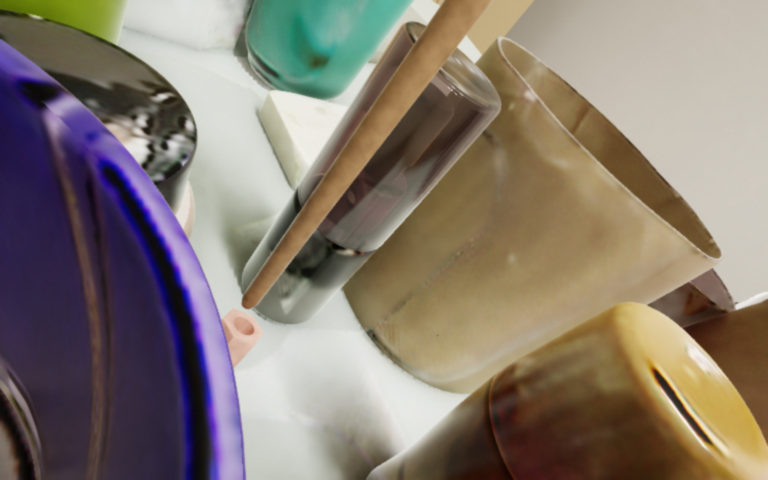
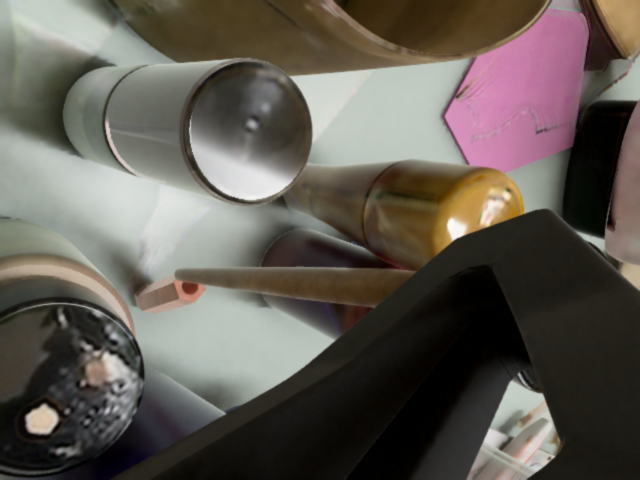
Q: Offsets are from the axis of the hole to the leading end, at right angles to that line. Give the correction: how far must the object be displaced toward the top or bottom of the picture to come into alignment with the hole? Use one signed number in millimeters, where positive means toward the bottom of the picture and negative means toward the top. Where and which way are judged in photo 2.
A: +4 mm
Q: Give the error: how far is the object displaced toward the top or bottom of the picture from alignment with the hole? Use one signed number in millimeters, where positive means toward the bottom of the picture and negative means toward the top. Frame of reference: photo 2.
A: -4 mm
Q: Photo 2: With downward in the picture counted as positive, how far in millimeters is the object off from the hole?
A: -4 mm
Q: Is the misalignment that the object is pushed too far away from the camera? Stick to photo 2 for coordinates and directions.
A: No
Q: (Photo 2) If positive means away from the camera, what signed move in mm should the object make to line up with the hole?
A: +3 mm
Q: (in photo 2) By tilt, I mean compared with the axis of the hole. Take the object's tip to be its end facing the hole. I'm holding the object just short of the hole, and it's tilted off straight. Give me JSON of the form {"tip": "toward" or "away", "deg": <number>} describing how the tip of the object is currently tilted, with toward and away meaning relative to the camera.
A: {"tip": "away", "deg": 4}
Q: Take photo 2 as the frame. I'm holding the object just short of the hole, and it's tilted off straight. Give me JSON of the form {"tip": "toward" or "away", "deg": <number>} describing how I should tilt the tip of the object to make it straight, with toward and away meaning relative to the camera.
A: {"tip": "toward", "deg": 4}
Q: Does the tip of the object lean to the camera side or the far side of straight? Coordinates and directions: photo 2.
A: It leans to the far side, by 4°.
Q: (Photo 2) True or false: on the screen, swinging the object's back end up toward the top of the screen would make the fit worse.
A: False
